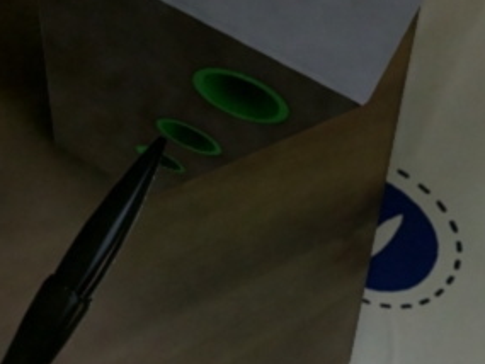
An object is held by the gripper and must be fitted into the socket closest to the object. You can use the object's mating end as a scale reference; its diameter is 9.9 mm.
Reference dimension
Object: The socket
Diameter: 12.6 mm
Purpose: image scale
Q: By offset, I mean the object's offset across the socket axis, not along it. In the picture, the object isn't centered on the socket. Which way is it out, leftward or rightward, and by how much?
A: Leftward, 4.5 mm
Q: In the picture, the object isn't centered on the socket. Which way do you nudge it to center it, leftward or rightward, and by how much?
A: Rightward, 4.5 mm
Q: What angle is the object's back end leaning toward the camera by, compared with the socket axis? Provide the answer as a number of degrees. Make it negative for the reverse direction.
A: -5
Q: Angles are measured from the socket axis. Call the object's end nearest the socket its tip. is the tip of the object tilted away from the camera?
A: no
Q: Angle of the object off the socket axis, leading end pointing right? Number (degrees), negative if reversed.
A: 3
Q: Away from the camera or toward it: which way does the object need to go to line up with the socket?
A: away
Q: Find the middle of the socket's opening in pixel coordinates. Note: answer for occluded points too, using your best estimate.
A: (187, 137)
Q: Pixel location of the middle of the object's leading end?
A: (164, 136)
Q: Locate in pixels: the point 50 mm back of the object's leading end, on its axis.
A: (43, 332)
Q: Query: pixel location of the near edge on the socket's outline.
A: (193, 129)
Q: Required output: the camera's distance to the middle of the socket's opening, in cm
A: 11.0 cm
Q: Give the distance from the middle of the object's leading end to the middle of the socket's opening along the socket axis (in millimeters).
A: 2.8 mm
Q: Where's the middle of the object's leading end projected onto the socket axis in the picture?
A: (181, 148)
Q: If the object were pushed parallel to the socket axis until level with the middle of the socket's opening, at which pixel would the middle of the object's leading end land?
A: (170, 124)
